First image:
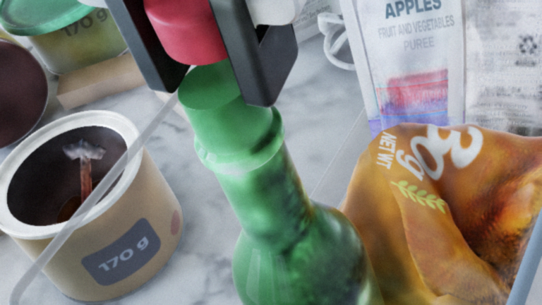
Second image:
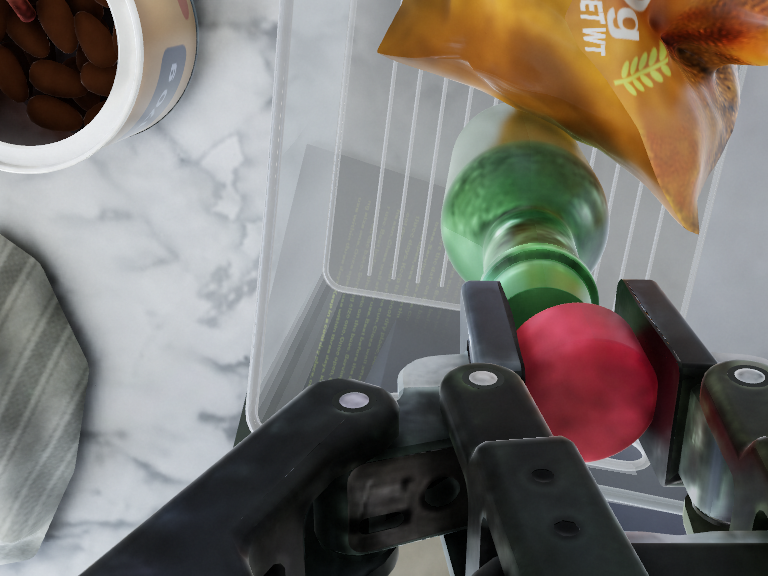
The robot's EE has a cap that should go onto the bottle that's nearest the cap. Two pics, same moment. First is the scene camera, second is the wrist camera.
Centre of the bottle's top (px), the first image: (214, 81)
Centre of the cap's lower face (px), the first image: (208, 28)
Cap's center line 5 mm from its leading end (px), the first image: (203, 14)
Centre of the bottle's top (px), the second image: (542, 339)
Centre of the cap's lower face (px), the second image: (569, 362)
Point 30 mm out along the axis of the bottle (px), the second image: (554, 408)
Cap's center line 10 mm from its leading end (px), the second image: (582, 393)
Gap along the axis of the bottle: 15.9 mm
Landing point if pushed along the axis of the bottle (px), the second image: (562, 329)
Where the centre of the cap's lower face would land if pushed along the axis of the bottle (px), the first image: (229, 76)

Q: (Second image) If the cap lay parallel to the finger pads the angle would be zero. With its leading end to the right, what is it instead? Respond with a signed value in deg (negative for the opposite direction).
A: -1

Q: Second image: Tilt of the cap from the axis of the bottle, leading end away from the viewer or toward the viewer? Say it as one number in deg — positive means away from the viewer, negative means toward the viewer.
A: -9

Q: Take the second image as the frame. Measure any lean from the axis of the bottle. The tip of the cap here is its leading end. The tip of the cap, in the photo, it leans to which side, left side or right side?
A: left

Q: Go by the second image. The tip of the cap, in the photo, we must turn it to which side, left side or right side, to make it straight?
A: right

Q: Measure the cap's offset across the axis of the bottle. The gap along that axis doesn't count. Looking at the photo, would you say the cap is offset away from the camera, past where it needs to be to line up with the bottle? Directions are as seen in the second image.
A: No

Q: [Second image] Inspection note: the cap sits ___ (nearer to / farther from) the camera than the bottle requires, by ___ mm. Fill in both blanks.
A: Nearer to, 1.3 mm
